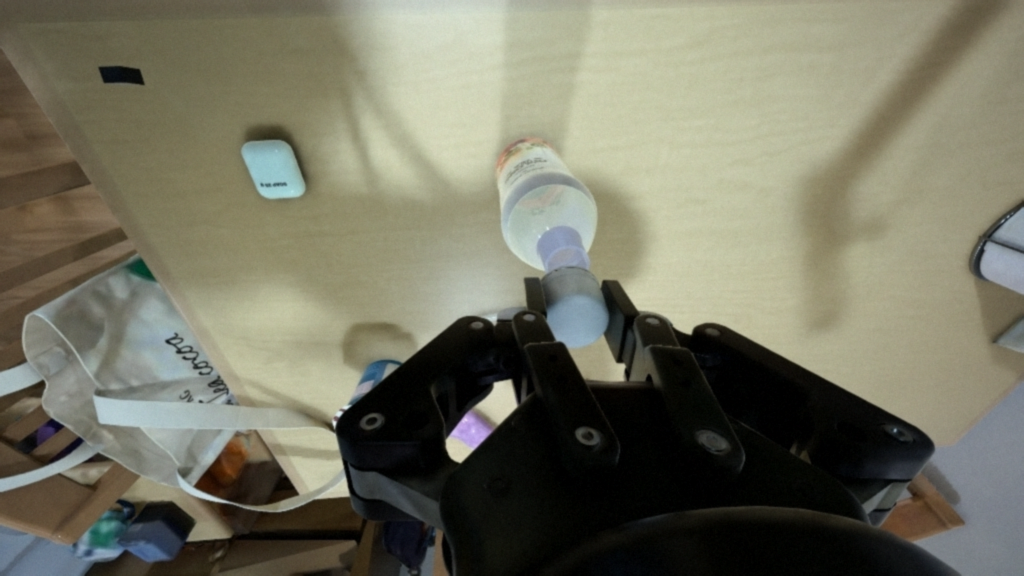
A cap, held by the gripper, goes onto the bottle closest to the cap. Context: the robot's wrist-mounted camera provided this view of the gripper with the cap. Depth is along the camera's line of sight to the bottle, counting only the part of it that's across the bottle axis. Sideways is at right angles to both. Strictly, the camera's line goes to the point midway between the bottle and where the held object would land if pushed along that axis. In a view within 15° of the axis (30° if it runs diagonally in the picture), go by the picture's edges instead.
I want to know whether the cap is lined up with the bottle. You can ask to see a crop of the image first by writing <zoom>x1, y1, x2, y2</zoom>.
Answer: <zoom>500, 190, 640, 330</zoom>
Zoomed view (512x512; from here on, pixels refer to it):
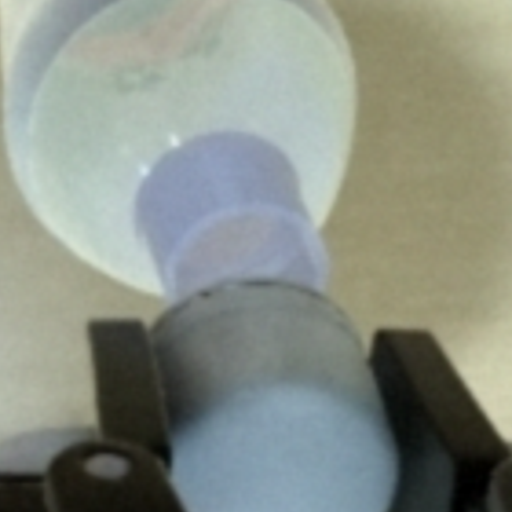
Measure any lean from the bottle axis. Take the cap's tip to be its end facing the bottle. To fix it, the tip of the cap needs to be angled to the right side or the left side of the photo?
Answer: It needs to be angled to the left side.
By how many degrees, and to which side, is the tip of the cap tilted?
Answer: 2.7° to the right
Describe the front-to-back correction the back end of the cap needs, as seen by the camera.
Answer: Leaning away from the camera
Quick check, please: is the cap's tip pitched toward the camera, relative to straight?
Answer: No
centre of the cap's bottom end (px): (245, 378)
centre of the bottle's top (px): (246, 278)
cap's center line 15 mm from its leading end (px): (261, 441)
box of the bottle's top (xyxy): [165, 203, 328, 347]
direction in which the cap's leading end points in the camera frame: [0.00, -0.50, 0.87]
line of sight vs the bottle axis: 31.9°
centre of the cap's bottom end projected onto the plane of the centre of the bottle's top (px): (211, 285)
